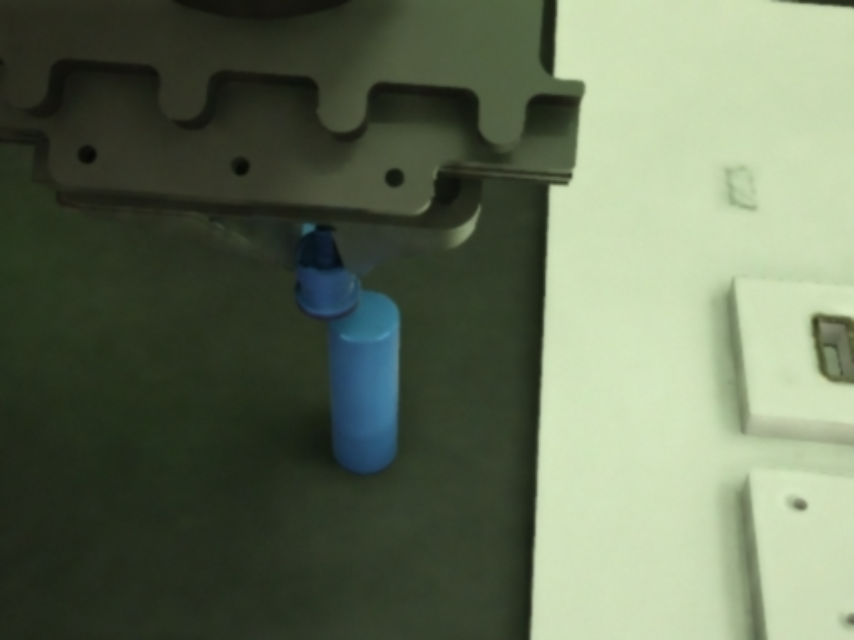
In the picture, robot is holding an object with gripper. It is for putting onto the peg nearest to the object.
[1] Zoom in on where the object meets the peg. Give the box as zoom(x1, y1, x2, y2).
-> zoom(240, 210, 450, 420)
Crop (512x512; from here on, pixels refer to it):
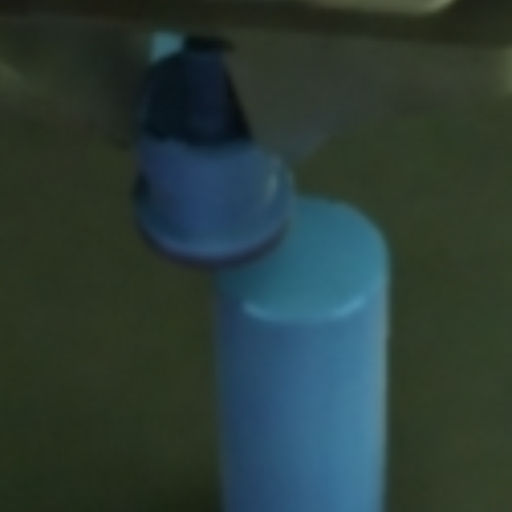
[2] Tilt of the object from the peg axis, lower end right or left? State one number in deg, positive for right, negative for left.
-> +1
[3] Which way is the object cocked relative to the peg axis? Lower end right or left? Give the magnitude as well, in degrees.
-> 1° right
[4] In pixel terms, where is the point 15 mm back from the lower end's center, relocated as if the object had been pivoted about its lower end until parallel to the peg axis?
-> (209, 88)
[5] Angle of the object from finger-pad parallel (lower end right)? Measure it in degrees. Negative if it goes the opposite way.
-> 0
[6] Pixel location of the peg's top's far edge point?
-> (297, 192)
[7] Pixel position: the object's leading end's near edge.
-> (215, 274)
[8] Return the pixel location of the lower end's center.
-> (214, 211)
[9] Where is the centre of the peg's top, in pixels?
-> (300, 255)
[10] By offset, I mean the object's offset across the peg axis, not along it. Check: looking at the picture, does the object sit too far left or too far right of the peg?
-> Too far left
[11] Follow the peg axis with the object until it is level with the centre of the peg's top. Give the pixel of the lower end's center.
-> (215, 248)
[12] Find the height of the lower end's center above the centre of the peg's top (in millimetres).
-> 5
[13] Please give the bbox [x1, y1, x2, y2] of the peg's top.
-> [211, 193, 387, 319]
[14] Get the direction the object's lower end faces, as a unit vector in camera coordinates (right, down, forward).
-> [-0.03, 0.63, 0.78]
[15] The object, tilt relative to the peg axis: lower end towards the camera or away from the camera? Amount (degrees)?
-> 5° away
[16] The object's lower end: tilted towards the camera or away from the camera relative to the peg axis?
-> Away
